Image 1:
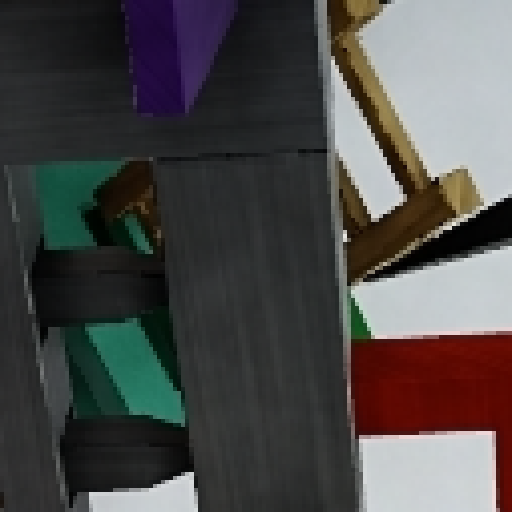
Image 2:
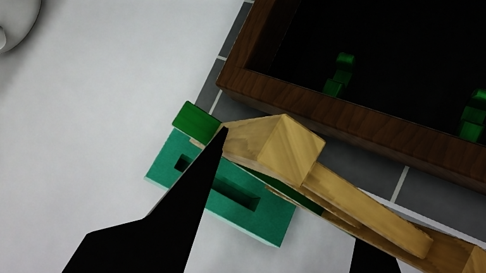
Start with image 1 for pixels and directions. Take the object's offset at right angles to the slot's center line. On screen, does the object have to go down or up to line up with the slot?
Up
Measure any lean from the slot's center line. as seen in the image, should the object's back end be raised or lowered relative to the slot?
it should be lowered.
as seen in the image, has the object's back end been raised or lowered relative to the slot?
it's been raised.
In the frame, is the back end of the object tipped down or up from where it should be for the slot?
up
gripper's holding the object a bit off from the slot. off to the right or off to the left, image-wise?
to the left
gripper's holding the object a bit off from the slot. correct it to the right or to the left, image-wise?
to the right
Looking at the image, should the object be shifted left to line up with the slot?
No
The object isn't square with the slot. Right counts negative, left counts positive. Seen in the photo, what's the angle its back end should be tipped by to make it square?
11°
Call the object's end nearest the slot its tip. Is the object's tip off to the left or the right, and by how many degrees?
The left, 11°
